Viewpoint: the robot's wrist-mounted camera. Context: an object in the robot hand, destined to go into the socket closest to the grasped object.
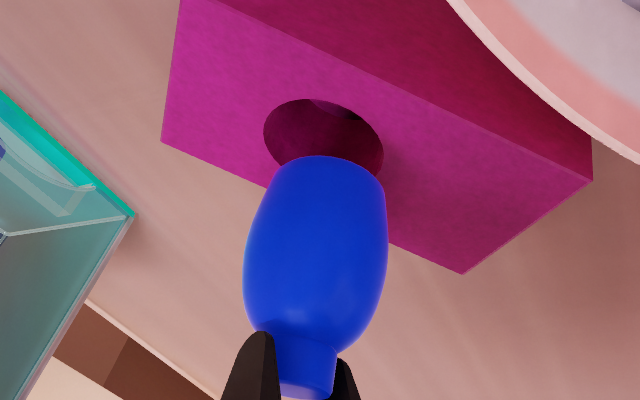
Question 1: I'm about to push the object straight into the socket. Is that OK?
No. Tilt the object's rear end 7.4 degrees to the left and 4.5 degrees toward the viewer, pivoting on its leading end. Move the object 4 mm to the left and 3 mm away from the viewer. Then slide it straight in.
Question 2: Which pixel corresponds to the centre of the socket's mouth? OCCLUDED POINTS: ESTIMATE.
[322, 147]
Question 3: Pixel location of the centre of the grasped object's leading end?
[328, 186]
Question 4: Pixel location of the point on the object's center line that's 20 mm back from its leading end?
[312, 275]
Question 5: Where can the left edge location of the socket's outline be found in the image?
[263, 126]
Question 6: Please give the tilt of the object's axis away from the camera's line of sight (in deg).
57.3 degrees
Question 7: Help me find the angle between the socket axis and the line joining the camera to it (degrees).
48.6 degrees
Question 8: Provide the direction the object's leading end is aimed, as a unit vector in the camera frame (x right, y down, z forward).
[0.16, -0.84, 0.52]
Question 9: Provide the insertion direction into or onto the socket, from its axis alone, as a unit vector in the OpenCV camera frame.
[0.27, -0.76, 0.59]
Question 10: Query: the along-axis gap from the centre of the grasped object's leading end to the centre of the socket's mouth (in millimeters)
12 mm
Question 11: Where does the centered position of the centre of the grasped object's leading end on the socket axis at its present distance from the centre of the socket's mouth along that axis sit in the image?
[307, 188]
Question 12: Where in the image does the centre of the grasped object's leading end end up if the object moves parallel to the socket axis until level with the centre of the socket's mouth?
[342, 145]
